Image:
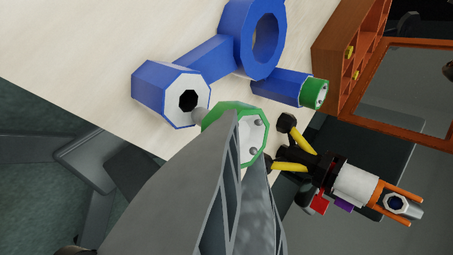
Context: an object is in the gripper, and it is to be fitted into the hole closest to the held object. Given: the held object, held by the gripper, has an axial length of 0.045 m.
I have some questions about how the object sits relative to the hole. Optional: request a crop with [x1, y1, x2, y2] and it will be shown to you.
[140, 60, 240, 160]
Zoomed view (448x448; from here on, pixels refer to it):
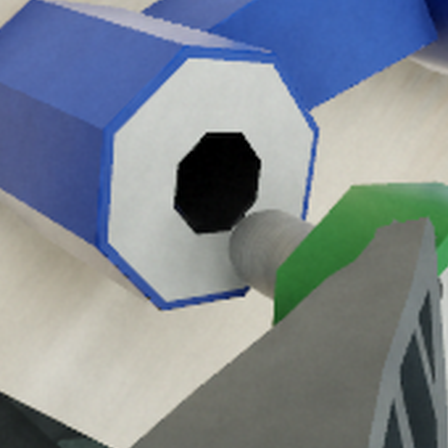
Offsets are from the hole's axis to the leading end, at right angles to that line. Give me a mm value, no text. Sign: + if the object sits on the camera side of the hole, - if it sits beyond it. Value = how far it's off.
-6.9
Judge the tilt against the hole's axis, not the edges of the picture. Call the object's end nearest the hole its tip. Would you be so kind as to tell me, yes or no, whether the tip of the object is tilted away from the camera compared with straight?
Yes
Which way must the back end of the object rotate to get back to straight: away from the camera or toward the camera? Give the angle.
Away from the camera, 10°
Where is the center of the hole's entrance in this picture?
(218, 183)
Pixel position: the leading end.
(257, 243)
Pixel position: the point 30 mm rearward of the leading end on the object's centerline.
(390, 313)
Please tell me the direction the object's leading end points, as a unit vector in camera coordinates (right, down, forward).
[-0.62, -0.32, 0.71]
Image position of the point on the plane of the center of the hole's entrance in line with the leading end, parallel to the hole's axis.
(236, 233)
